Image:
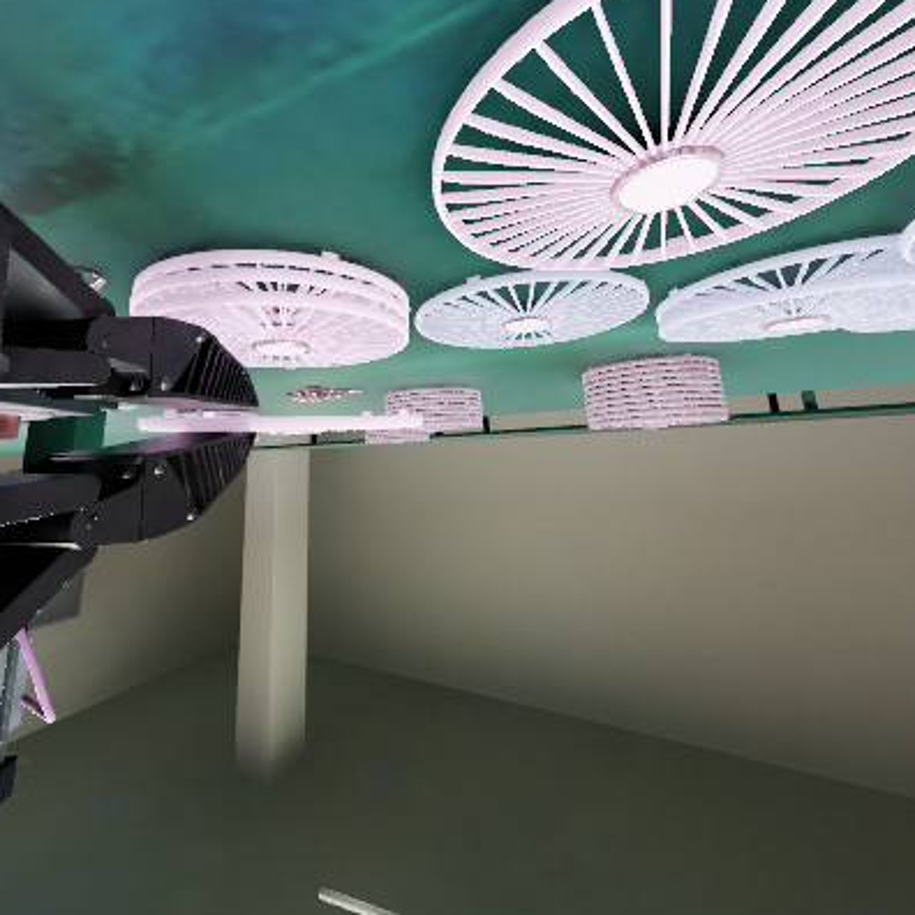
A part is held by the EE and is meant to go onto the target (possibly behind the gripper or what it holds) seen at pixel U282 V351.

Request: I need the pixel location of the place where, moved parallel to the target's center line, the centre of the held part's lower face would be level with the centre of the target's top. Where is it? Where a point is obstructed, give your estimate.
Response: [294, 351]
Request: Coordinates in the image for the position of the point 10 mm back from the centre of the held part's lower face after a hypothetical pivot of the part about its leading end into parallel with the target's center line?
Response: [293, 429]
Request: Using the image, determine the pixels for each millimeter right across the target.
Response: 1.9
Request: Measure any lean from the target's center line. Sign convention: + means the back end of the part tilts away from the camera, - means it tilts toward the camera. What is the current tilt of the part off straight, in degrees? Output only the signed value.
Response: +5
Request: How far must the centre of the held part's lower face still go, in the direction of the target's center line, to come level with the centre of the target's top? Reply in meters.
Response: 0.0332 m
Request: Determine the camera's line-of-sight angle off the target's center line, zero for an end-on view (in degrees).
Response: 77°
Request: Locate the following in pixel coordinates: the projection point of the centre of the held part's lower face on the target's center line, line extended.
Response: [280, 410]
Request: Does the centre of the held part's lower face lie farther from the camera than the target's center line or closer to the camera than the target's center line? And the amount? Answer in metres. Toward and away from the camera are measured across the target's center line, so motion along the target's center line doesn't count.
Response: Can't tell exactly from this view: somewhere between 0.0200 m closer and 0.0040 m farther. I'd look again from closer, or from another side.
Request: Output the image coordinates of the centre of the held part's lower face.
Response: [293, 410]
